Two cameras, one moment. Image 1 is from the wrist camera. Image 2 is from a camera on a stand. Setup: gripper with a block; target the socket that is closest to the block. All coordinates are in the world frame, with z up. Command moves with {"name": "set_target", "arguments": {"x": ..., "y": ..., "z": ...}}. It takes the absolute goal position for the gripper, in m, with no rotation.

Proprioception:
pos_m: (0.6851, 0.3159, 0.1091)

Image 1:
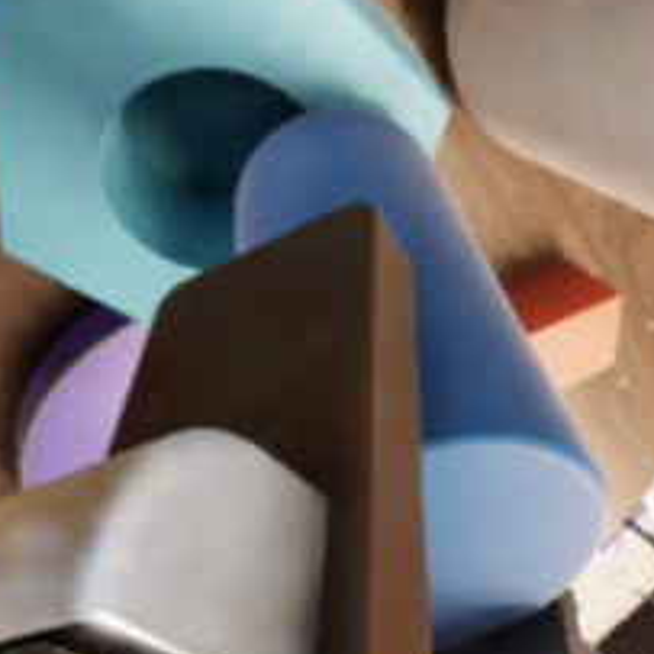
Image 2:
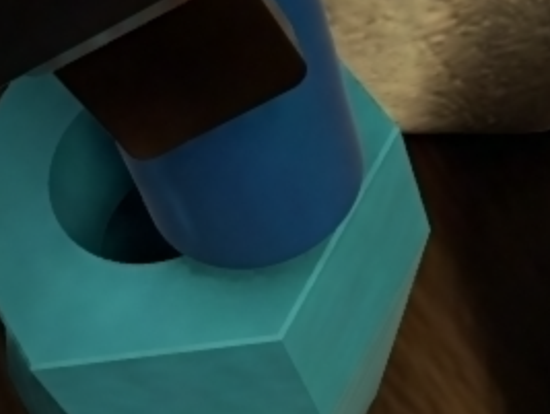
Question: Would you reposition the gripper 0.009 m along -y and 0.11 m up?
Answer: {"name": "set_target", "arguments": {"x": 0.6851, "y": 0.3069, "z": 0.2191}}
